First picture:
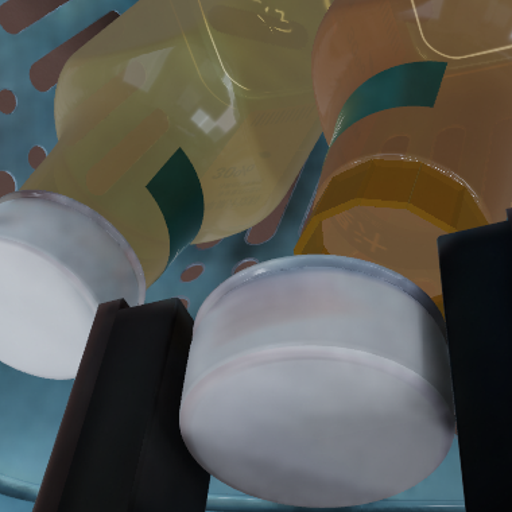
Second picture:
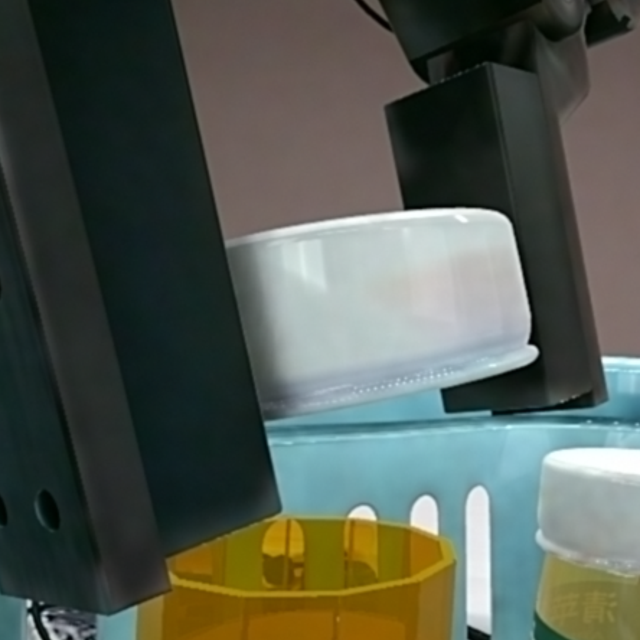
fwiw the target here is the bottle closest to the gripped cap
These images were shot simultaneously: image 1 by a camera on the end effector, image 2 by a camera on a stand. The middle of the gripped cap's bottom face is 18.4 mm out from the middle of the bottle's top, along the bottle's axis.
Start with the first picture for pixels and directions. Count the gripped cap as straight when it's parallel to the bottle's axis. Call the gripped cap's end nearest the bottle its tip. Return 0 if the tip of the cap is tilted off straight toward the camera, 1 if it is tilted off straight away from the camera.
0
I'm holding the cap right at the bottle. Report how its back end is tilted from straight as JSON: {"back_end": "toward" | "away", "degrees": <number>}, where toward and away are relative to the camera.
{"back_end": "away", "degrees": 2}
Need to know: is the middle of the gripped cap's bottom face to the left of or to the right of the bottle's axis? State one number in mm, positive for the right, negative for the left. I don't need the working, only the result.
-6.3
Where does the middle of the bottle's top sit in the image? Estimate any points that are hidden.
[385, 279]
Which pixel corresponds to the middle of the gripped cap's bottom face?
[320, 344]
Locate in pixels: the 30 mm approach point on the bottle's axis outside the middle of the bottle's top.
[341, 411]
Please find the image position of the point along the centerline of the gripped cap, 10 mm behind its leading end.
[318, 397]
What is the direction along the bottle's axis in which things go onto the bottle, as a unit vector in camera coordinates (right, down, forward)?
[0.26, -0.55, 0.79]
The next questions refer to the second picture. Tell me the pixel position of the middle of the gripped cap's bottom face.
[374, 387]
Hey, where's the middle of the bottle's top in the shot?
[309, 549]
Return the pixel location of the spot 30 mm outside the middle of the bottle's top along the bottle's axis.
[324, 282]
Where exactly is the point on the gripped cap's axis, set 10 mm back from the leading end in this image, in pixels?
[356, 303]
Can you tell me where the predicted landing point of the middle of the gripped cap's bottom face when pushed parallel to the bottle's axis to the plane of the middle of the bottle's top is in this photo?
[365, 544]
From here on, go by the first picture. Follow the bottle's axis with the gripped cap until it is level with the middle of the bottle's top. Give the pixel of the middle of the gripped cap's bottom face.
[349, 270]
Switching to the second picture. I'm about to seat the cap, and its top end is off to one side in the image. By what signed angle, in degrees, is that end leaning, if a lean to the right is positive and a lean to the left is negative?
-15°
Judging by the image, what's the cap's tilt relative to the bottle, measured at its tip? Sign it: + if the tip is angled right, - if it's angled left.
15°
